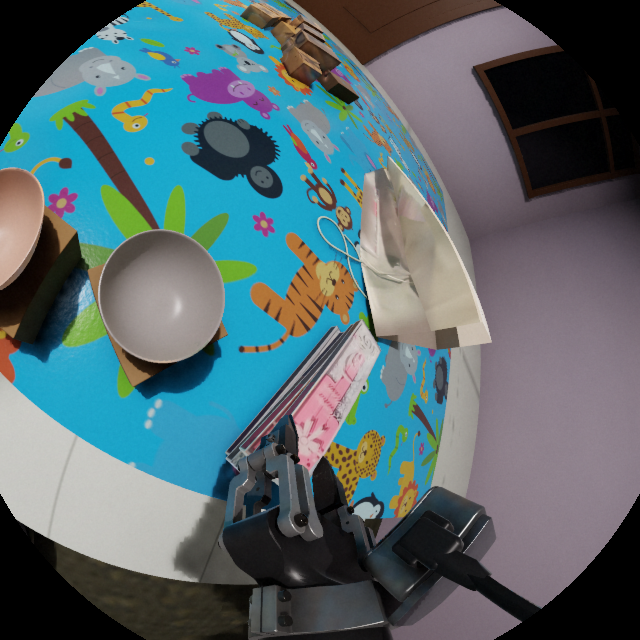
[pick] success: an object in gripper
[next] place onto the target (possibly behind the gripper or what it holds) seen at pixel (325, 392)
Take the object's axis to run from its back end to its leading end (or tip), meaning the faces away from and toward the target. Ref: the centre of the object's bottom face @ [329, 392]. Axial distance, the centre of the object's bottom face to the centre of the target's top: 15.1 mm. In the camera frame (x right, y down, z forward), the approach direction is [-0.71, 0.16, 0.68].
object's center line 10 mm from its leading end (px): [337, 390]
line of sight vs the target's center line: 47°
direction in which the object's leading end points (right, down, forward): [-0.70, 0.33, 0.63]
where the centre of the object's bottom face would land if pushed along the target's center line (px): [318, 391]
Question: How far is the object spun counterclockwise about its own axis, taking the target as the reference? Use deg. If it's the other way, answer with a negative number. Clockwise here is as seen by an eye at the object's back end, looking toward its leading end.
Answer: -1
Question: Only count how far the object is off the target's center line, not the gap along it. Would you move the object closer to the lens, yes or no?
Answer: No
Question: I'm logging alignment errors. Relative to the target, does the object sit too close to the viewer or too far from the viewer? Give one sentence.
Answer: It sits too close to the viewer.
